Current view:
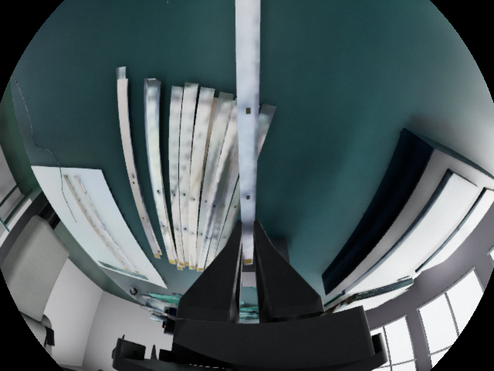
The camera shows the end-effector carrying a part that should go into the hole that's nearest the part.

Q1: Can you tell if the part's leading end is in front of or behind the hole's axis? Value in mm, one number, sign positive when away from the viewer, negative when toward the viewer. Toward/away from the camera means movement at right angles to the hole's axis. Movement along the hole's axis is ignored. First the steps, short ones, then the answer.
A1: Leading end at (247, 264), hole at (251, 266)
Gap along the axis ≈ 3.8 mm
Pushed straight in, it lands at (247, 265)
Its miss has a component of 0.1 px away from the viewer
Scale that way ≈ 0.87 px/mm
Offset = 0.1 / 0.87 = 0.1 mm
=> 0.1
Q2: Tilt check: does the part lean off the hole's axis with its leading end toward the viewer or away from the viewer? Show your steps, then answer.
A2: Leading end at (247, 264)
50 mm back along its center line: (248, 237)
If it were straight, that would be at (247, 234)
The difference has a component of 3.1 px toward the viewer
At about 1.04 px/mm, that's 3.1 / 1.04 = 3.0 mm
Its back end leans asin(3.0 / 50) = 3° that way, so its leading end points away from the viewer
=> away
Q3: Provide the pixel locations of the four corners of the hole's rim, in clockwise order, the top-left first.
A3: (246, 264), (256, 264), (256, 267), (246, 267)
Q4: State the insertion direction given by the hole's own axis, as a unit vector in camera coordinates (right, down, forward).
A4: [0.00, 0.80, 0.61]
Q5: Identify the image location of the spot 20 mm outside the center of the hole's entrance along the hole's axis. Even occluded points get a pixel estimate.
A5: (252, 256)
